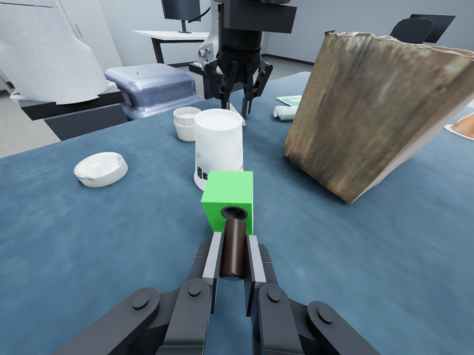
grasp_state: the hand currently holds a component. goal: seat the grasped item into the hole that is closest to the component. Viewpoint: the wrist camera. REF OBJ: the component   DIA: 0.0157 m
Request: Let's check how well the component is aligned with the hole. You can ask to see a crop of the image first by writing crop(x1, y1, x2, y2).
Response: crop(160, 160, 290, 290)
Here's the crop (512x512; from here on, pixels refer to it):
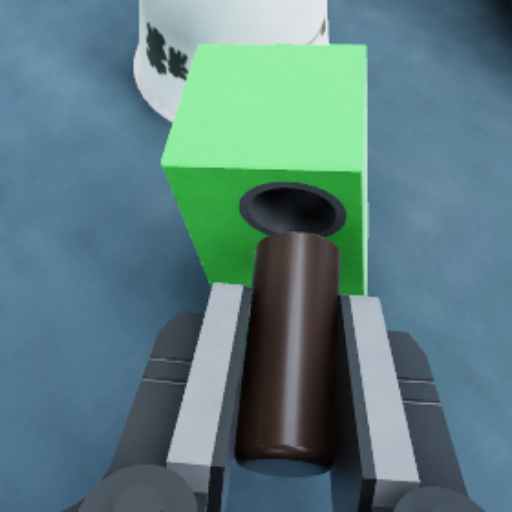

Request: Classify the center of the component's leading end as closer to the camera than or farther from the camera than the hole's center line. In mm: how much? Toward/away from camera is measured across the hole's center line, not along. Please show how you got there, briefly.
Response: Leading end at [297, 251], hole at [292, 213]
Gap along the axis ≈ 6.9 mm
Pushed straight in, it lands at [301, 219]
Its miss has a component of 4.9 px farther from the camera
Scale that way ≈ 2.78 px/mm
Offset = 4.9 / 2.78 = 1.8 mm
=> farther, 1.8 mm

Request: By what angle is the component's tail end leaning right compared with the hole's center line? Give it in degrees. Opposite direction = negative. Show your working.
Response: Leading end at [297, 251]
30 mm back along its center line: [285, 436]
If it were straight, that would be at [278, 434]
The difference has a component of 7.6 px right
At about 6.65 px/mm, that's 7.6 / 6.65 = 1.1 mm
Its tail end leans asin(1.1 / 30) = 2° that way, so its leading end points left
=> 2

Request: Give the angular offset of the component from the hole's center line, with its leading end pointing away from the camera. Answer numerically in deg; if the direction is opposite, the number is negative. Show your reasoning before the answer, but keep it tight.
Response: If it were straight, the component would be seen about 62° from end-on
It's seen about 63° from end-on
Its tail end leans 63 - 62 = 1° farther from the camera, so its leading end points closer to the camera
=> -1

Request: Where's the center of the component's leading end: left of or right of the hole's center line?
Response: right

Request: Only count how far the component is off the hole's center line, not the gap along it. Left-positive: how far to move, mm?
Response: 1.8 mm
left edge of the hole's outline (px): [248, 207]
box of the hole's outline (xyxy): [248, 187, 336, 235]
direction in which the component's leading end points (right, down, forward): [0.06, -0.72, 0.69]
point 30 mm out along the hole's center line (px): [272, 379]
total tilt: 3°
